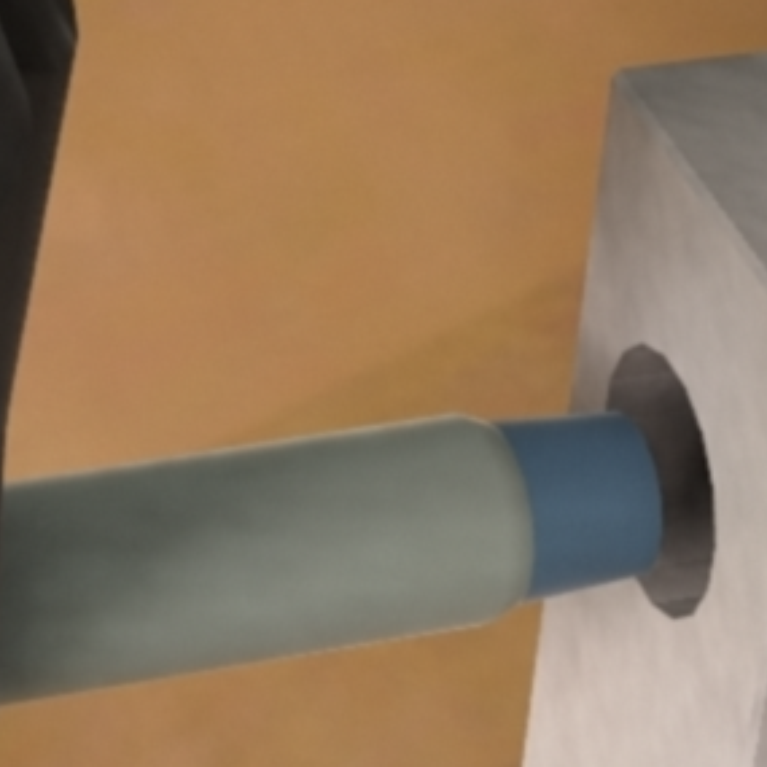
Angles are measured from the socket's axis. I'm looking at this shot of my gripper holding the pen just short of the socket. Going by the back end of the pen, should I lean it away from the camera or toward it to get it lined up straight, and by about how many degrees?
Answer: Away from the camera, 1.9°
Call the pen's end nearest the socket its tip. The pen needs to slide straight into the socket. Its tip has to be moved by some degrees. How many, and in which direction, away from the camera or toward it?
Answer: 1.9 degrees, toward the camera.
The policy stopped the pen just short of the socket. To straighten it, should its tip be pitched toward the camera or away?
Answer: Its tip should be pitched toward the camera.
